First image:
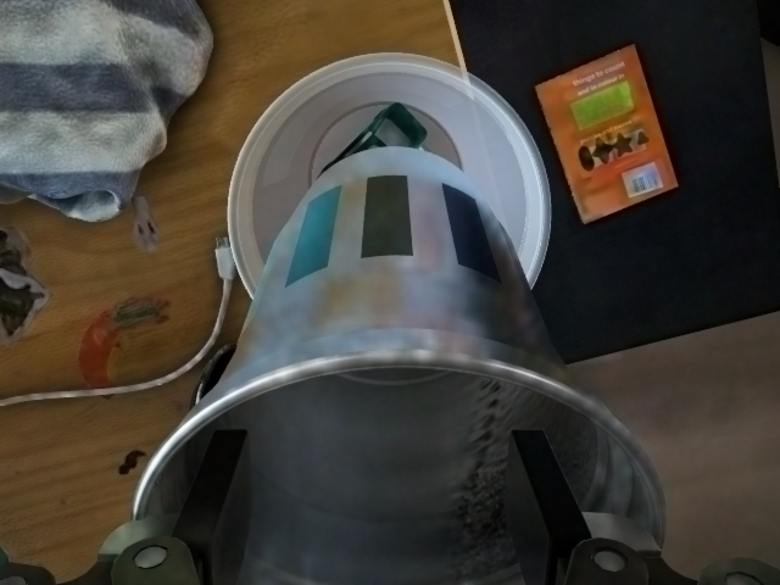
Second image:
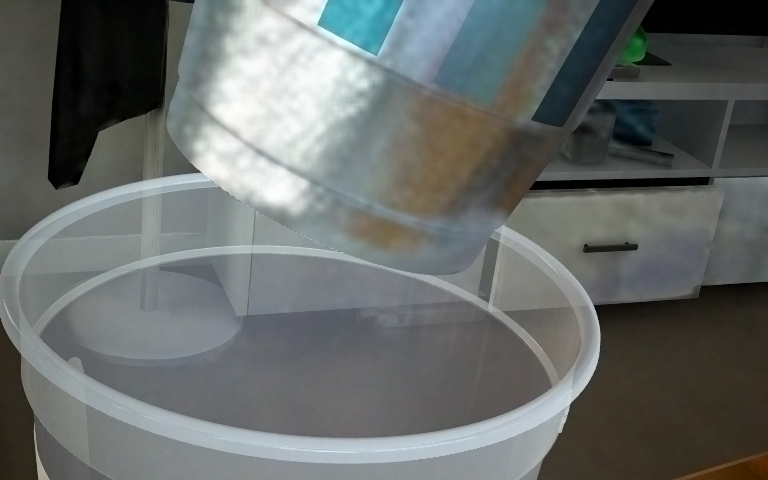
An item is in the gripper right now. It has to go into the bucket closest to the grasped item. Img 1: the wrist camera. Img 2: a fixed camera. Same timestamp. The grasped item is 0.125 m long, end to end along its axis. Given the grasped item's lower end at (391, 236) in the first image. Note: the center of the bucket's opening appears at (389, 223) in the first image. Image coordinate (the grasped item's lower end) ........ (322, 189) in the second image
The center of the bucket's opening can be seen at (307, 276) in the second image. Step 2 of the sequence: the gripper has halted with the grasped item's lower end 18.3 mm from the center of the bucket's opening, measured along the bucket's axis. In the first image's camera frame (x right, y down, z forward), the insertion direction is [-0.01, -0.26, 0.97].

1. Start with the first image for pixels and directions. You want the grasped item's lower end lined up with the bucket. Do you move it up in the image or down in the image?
Up
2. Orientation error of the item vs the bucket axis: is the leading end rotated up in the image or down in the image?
Up
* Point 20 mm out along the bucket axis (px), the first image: (390, 232)
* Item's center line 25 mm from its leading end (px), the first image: (393, 275)
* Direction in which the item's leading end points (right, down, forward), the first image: [-0.02, -0.55, 0.84]
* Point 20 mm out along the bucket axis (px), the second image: (317, 182)
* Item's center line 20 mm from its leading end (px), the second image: (365, 95)
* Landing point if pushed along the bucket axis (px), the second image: (313, 275)
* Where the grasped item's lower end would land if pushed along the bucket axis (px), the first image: (391, 226)
